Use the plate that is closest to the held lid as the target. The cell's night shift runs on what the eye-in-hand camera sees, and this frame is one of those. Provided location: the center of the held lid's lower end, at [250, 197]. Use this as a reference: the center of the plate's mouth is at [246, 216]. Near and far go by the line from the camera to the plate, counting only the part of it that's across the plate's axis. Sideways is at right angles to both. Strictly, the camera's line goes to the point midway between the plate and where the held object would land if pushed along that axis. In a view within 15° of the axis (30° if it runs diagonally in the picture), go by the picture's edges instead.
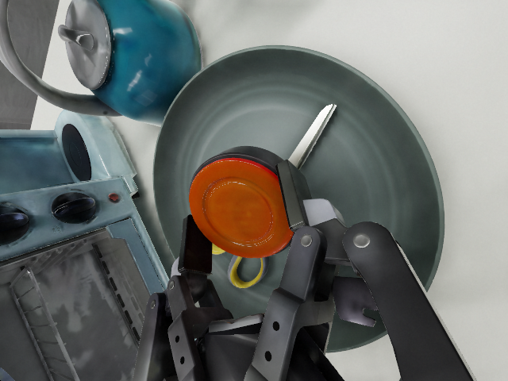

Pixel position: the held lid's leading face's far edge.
[216, 219]

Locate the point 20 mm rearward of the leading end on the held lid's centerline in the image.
[240, 211]

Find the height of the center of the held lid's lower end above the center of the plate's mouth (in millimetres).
19.2 mm

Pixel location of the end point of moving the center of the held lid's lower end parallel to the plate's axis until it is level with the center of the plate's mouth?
[263, 191]

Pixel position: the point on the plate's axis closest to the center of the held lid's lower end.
[233, 225]

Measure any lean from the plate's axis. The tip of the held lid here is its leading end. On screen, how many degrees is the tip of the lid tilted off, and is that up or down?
15°, up

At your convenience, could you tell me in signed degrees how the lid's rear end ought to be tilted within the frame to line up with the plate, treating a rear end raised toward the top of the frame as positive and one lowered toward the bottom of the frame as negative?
+15°

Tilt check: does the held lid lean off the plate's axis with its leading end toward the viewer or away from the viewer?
away

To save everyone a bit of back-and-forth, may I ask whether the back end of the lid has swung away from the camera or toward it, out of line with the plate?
Toward

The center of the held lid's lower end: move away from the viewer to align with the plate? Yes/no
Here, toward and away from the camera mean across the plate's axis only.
yes
